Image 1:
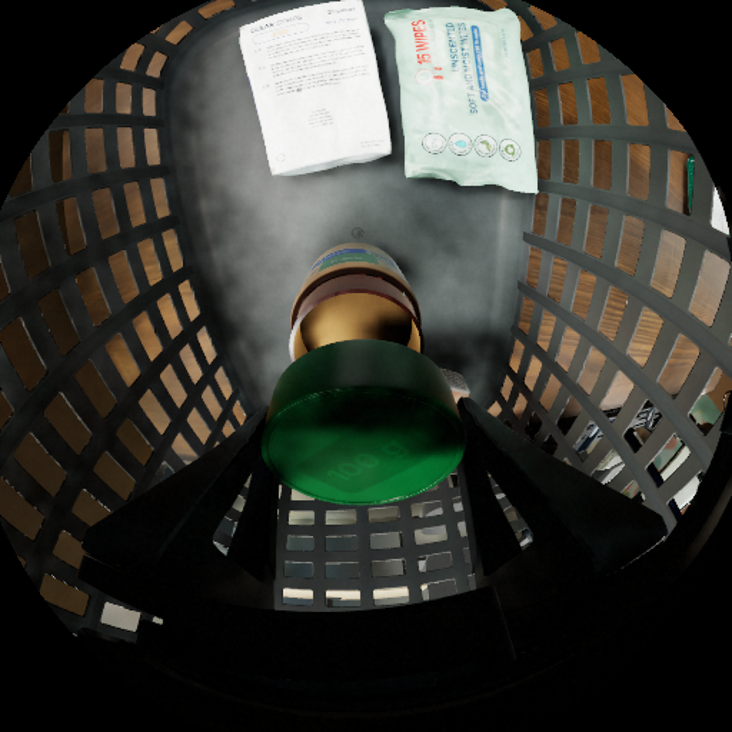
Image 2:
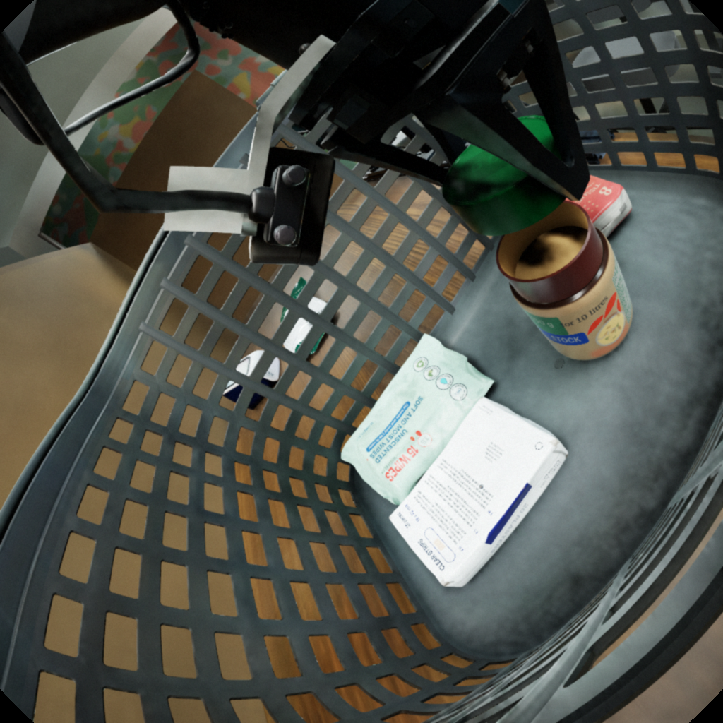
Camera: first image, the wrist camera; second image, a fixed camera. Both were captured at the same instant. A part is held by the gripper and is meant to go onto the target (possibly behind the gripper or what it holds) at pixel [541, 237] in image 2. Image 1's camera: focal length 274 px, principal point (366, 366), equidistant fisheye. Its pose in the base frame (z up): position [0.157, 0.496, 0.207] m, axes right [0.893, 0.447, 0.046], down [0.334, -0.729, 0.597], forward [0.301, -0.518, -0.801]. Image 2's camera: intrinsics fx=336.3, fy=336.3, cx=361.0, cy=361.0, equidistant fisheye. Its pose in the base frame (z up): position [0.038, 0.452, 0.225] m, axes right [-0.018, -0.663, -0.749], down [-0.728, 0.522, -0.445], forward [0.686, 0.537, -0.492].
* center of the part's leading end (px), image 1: (362, 417)
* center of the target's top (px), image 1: (357, 353)
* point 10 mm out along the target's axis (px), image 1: (357, 367)
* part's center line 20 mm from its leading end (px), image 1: (364, 462)
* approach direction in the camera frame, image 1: [-0.05, -0.60, 0.80]
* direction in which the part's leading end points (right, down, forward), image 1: [-0.03, -0.60, 0.80]
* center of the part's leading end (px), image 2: (518, 186)
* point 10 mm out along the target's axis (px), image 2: (532, 225)
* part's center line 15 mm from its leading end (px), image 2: (501, 164)
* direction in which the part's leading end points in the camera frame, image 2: [0.74, 0.44, 0.51]
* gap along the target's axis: 29.7 mm
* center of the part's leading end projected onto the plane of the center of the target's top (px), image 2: (546, 226)
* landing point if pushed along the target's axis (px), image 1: (360, 368)
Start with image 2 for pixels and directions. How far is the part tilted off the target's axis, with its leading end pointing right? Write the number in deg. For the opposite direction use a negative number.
-1
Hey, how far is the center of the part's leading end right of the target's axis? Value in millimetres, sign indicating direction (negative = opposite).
6.3
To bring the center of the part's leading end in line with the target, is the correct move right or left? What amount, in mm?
left, 6.3 mm
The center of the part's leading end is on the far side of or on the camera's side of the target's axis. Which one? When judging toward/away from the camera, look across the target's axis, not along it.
far side
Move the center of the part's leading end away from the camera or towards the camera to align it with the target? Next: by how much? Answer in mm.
towards, 5.8 mm
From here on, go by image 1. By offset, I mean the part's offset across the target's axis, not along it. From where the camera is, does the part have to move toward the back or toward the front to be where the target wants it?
front
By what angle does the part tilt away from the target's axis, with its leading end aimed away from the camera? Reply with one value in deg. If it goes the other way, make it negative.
0
